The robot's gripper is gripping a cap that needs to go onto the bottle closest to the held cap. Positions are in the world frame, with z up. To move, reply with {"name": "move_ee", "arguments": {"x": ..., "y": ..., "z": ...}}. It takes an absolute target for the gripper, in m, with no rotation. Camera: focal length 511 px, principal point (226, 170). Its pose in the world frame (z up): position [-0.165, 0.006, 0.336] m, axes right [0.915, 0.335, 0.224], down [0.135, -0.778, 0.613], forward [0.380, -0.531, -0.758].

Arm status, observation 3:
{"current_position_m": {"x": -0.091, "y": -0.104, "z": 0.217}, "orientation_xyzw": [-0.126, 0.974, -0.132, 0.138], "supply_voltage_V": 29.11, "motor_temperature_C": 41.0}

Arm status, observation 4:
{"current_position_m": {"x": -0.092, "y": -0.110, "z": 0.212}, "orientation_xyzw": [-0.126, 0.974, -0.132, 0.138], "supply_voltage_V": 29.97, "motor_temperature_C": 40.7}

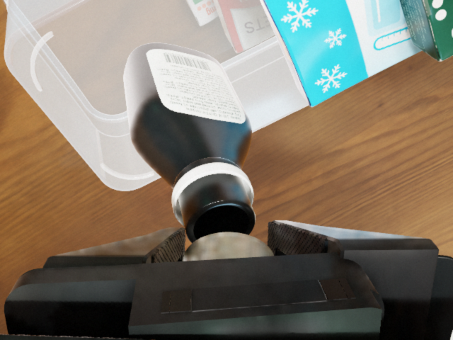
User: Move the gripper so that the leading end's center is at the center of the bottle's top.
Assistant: {"name": "move_ee", "arguments": {"x": -0.094, "y": -0.106, "z": 0.200}}
